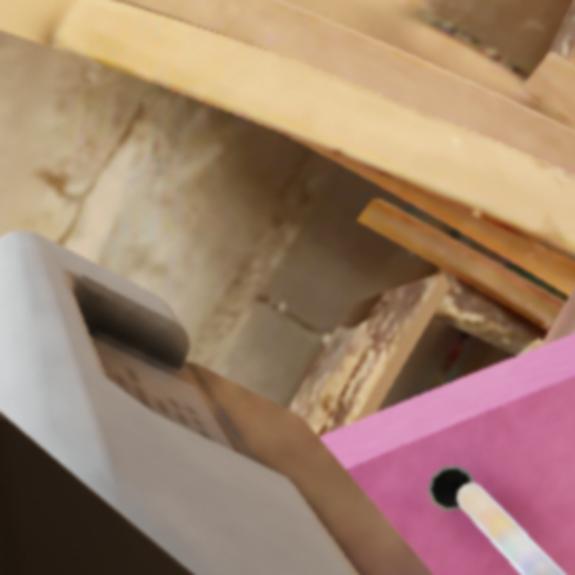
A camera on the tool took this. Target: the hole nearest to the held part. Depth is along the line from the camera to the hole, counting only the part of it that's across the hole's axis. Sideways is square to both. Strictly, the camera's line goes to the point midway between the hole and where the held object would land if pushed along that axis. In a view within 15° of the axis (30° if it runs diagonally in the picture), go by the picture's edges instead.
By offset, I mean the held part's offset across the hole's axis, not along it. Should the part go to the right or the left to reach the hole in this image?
The left
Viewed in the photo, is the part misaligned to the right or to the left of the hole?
Right
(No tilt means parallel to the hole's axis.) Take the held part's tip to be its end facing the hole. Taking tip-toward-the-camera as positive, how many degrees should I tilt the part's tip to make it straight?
-11 degrees
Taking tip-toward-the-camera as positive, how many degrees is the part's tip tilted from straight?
11 degrees
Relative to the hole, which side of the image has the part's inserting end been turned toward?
Left
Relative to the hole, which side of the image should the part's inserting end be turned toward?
Right
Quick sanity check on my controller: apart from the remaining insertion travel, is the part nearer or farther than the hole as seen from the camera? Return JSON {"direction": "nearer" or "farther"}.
{"direction": "farther"}
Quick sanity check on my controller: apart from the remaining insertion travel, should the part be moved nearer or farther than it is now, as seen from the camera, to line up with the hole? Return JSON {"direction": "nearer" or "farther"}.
{"direction": "nearer"}
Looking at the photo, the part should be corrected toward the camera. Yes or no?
Yes
